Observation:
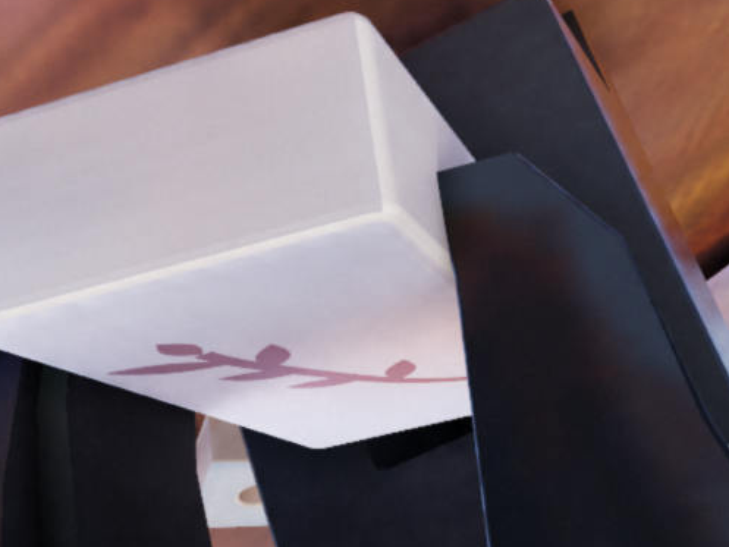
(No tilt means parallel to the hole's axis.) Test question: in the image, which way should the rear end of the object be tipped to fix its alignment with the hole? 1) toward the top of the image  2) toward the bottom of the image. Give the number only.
2

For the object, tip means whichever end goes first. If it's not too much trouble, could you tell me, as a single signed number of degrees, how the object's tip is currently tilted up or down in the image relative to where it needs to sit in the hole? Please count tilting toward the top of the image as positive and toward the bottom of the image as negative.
-6.1°

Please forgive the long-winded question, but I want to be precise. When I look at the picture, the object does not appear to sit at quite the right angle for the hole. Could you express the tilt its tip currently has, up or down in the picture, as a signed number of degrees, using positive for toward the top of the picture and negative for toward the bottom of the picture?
-6.1°

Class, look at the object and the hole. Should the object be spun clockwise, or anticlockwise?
anticlockwise

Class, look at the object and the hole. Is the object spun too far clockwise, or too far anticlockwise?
clockwise

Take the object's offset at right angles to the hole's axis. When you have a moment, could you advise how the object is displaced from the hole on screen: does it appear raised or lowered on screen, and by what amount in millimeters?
Lowered, 1.8 mm

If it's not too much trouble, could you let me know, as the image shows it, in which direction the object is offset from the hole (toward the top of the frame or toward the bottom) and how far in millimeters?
Toward the bottom of the frame, 1.8 mm

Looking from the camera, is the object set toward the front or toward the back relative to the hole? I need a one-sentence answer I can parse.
It is set toward the back.

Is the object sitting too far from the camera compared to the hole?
Yes
